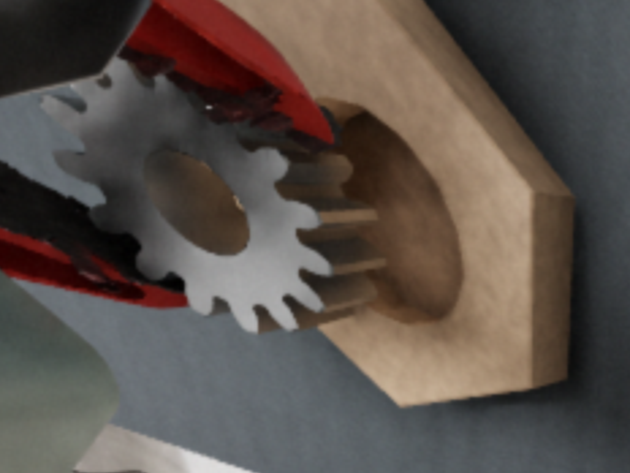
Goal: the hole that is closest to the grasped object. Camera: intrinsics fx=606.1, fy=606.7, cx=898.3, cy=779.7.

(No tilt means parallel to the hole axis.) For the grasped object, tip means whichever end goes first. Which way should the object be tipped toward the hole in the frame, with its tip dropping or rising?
dropping
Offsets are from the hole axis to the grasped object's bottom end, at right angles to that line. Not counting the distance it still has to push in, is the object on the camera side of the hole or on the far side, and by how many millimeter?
On the far side, 7.3 mm.
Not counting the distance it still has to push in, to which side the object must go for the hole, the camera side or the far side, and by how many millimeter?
To the camera side, 7.3 mm.
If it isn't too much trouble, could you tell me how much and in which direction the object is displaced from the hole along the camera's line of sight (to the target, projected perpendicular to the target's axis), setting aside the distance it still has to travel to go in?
7.3 mm away from the camera
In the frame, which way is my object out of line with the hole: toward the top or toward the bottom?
top
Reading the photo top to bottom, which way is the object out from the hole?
Toward the top
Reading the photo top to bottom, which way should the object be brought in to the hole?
Toward the bottom
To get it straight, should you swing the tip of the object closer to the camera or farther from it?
closer
